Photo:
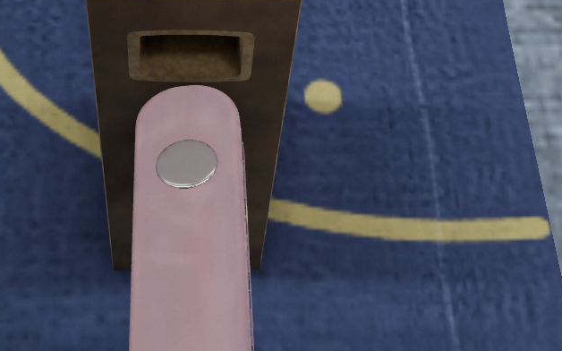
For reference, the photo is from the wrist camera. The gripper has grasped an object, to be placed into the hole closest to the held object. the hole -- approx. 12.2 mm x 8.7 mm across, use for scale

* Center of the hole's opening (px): (190, 57)
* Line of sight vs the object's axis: 49 degrees
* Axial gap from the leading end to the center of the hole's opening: 7.8 mm
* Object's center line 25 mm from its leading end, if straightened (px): (192, 309)
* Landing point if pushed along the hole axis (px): (189, 48)

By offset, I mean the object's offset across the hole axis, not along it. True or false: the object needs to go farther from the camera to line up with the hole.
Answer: True

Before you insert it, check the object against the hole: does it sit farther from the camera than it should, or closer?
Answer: Closer

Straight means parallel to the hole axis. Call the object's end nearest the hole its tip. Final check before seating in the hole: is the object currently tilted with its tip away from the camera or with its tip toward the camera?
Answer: It is tilted with its tip 8° away from the camera.

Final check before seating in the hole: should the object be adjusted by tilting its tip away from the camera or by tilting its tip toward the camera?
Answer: It should be adjusted by tilting its tip 8° toward the camera.

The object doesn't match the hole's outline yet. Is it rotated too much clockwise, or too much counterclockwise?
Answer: It's rotated too much counterclockwise.

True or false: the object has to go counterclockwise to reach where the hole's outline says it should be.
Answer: False.

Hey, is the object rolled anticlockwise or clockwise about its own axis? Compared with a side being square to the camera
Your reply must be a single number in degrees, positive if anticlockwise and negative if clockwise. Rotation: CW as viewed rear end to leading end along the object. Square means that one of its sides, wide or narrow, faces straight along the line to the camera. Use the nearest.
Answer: 7
